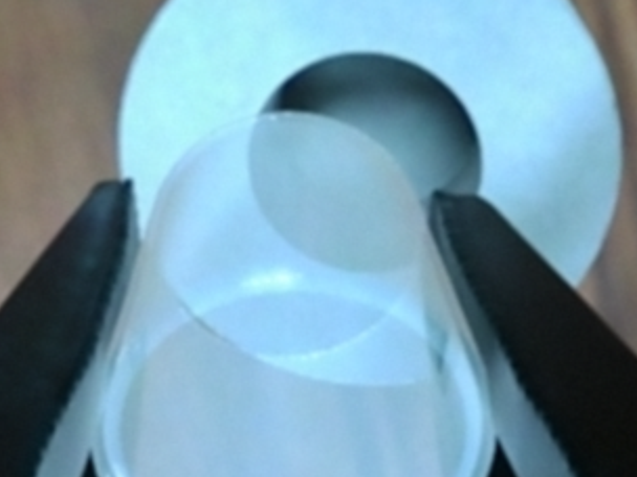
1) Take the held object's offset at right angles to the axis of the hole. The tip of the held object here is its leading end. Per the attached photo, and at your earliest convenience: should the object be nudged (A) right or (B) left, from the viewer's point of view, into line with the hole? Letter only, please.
A
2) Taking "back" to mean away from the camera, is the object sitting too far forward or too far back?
too far back
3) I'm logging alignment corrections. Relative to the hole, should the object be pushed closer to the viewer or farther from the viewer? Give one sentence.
It should be pushed closer to the viewer.
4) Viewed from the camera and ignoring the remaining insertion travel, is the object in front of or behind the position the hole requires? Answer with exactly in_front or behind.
behind
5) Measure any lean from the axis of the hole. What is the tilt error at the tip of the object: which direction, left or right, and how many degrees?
Left, 9.1°
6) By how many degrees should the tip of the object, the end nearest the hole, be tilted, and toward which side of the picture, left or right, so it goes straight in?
9.1° to the right
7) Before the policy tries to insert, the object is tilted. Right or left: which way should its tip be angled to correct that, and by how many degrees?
Right, 9.1 degrees
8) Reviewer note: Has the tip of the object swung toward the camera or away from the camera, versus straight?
The tip has swung 3.9° away from the camera.
